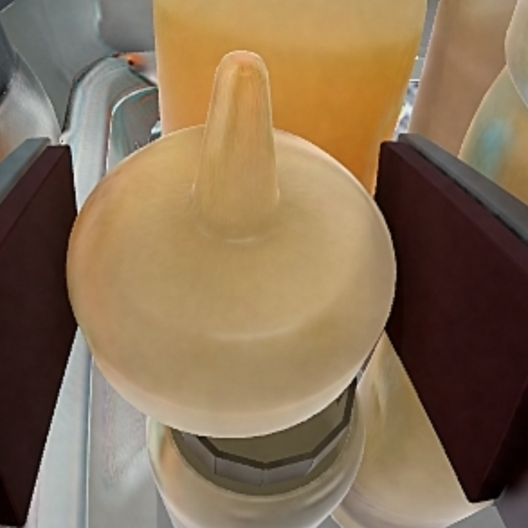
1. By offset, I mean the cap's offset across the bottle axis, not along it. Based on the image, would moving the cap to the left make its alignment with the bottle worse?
Yes
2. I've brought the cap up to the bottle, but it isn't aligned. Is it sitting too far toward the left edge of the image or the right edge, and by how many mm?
The left edge, 7.3 mm
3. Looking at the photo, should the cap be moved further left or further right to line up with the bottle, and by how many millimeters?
Further right, 7.3 mm
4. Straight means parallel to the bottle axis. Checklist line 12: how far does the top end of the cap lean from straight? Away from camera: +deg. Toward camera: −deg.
-4°
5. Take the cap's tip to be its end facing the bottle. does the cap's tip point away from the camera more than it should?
yes
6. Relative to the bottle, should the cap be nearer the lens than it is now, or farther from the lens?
Farther
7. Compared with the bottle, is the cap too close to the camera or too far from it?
Too close
